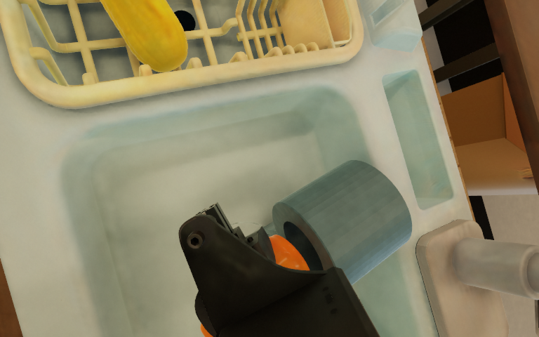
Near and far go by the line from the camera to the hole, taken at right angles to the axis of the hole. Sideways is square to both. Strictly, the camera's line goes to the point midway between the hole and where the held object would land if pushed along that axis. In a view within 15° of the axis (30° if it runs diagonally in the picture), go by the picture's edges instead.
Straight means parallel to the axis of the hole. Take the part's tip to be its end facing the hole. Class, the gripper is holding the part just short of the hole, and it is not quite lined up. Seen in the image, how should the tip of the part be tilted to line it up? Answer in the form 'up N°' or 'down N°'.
down 7.0°

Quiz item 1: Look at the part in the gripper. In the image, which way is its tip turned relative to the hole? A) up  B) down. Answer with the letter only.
A

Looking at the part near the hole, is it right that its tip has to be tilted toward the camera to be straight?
Yes

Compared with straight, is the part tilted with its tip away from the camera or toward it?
It's tilted with its tip away from the camera.
